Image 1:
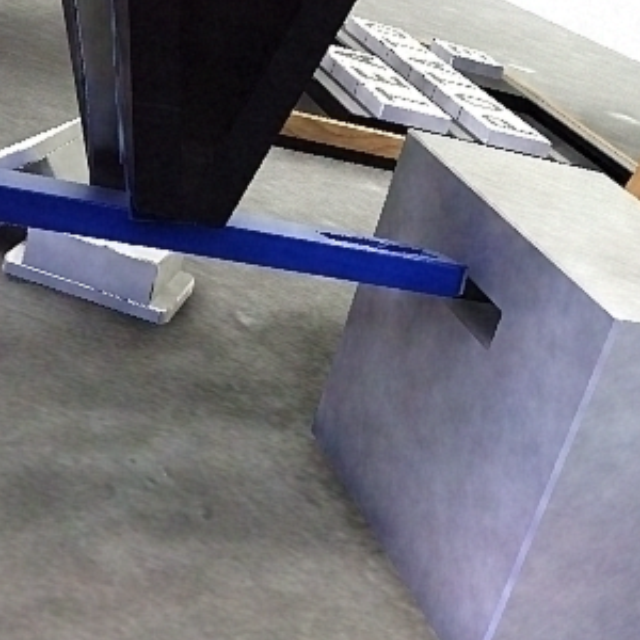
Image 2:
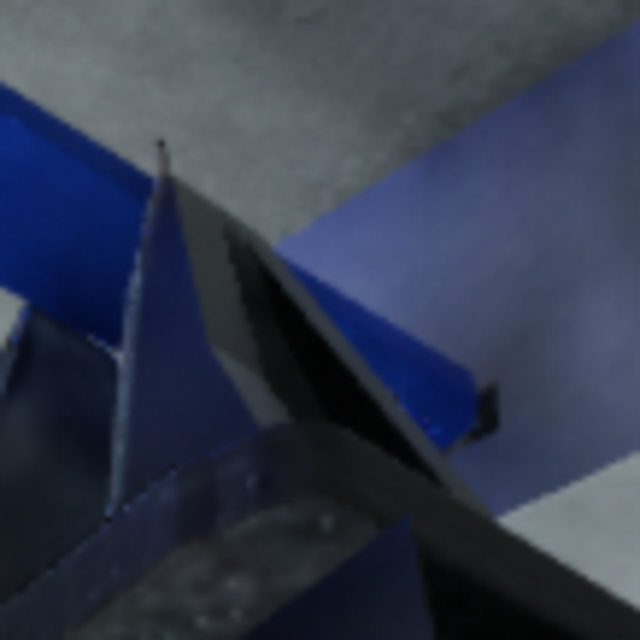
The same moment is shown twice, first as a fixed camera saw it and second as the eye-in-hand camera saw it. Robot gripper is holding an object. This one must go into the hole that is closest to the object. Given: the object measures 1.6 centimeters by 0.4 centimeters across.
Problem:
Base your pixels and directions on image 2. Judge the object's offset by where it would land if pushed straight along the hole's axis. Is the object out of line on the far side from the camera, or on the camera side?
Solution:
On the camera side, 3.8 mm.
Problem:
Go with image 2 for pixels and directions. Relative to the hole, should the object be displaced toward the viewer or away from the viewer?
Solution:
Away from the viewer
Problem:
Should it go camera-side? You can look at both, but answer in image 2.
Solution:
No.
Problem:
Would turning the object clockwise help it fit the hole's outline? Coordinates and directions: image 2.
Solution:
Yes.
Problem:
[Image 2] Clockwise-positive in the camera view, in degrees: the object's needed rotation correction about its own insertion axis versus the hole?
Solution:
12°
